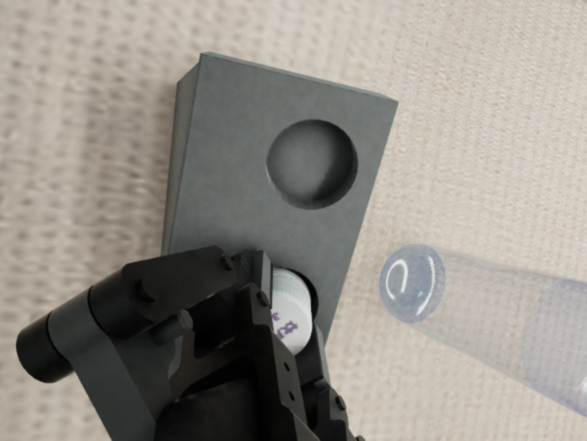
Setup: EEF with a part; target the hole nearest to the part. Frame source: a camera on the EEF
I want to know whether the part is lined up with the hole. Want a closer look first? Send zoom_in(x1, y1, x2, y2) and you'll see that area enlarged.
zoom_in(180, 210, 370, 400)
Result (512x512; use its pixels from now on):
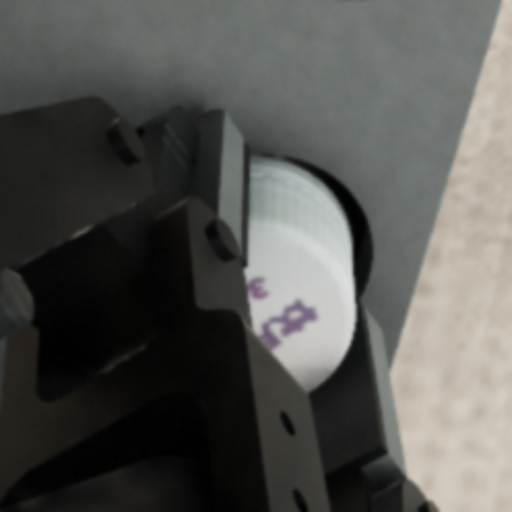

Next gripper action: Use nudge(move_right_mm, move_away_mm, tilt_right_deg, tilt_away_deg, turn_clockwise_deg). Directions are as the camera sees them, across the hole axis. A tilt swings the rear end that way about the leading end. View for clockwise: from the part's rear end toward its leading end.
nudge(1.9, 3.4, 1, 0, 0)

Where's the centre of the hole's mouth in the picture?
(260, 256)

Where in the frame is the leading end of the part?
(247, 249)

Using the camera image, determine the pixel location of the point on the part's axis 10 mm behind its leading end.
(247, 284)

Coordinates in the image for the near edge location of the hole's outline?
(257, 153)

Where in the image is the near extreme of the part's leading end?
(244, 154)

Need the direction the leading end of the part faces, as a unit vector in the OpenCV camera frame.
[-0.04, -0.35, 0.94]

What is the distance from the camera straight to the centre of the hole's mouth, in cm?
20.5 cm

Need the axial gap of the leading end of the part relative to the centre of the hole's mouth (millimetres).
3.5 mm

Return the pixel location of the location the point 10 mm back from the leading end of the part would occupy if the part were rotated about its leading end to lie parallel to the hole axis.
(248, 284)

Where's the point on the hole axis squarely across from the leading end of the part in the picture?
(260, 268)

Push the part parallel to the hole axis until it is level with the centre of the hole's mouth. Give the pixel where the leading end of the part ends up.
(247, 237)
